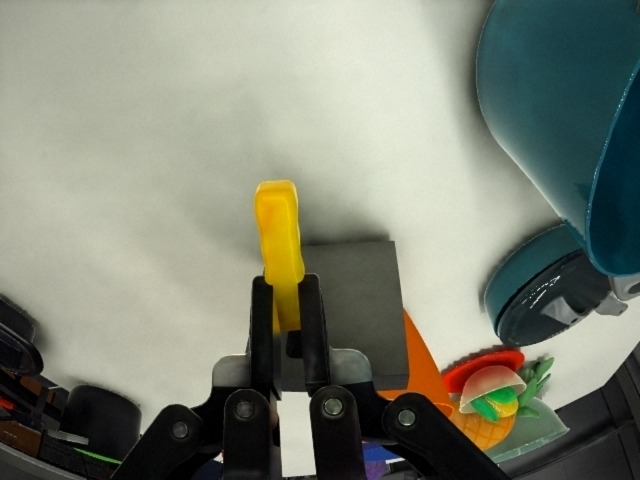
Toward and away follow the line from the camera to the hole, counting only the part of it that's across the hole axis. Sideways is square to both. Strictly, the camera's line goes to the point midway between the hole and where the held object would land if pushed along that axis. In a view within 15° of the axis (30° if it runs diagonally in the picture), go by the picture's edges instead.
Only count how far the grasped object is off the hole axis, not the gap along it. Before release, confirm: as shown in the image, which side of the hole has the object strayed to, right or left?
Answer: Left

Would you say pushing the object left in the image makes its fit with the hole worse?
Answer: Yes

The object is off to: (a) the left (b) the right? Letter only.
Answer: a

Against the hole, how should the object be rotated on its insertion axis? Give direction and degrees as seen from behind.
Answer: Clockwise 8°

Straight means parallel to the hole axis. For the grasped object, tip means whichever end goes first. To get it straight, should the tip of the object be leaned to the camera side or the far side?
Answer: Lean it 10° to the far side.

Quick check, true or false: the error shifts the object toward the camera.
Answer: True

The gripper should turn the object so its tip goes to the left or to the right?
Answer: So the tip goes to the right.

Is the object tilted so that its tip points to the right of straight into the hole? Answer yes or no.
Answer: no

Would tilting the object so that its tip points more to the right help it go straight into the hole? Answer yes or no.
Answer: yes
